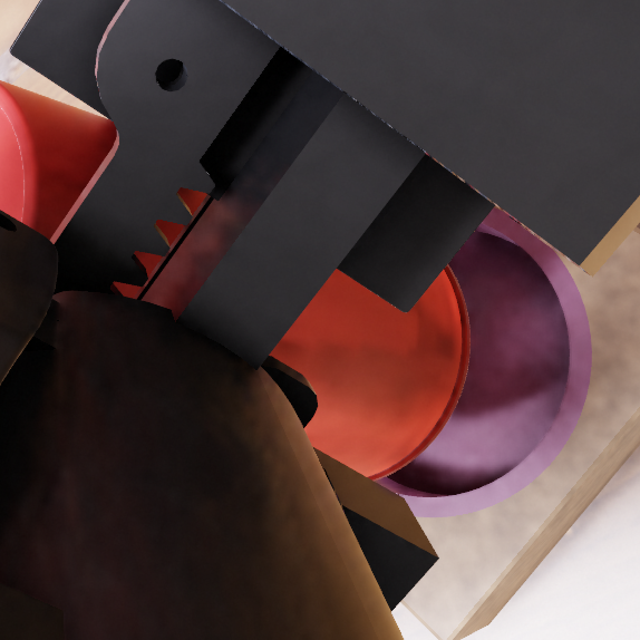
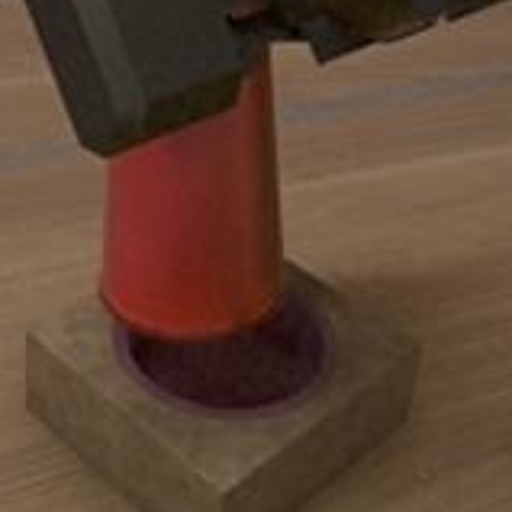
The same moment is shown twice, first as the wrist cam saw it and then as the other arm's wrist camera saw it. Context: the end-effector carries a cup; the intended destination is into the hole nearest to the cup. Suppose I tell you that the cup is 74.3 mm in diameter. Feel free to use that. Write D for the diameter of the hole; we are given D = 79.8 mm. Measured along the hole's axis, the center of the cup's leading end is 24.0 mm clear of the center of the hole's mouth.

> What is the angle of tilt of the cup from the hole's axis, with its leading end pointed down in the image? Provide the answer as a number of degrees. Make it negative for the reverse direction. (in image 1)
1
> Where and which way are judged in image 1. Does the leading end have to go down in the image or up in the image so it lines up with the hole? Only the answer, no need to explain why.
Up
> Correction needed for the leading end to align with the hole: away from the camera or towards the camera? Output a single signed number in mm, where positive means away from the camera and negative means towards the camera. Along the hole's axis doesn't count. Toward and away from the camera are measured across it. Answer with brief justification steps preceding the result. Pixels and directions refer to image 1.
Image 1: leading end at x=337, y=345, hole at x=420, y=352
Image 2: leading end at x=192, y=283, hole at x=225, y=337
Let g be the gap along the axis, d the offset away from image 1's camera, and s the offset downward in image 1
s ≈ 4.1 mm
In image 1 it looks 21.5 mm out along the axis: 0.34 g + 0.94 d - 0.02 s = 21.5
In image 2 it looks 18.7 mm out along the axis: 0.77 g + 0.19 d - 0.61 s = 18.7
Solving: g = 24.0 mm, d = 14.3 mm
Answer: -14.3
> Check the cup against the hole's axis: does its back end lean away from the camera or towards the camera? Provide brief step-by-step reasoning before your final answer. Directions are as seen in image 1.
Leading end at x=337, y=345
50 mm back along its center line: x=233, y=315
If it were straight, that would be at x=246, y=323
The difference has a component of 15.2 px away from the camera
At about 3.8 px/mm, that's 15.2 / 3.8 = 4.0 mm
Its back end leans asin(4.0 / 50) = 5° that way, so its leading end points towards the camera
Answer: Away
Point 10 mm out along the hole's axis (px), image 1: x=408, y=349
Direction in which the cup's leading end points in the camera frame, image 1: [0.59, 0.19, 0.78]
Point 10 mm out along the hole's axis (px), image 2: x=227, y=317
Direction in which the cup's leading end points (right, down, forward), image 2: [0.01, 0.93, 0.37]
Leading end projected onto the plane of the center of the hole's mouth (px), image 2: x=188, y=332
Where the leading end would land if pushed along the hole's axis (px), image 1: x=370, y=354
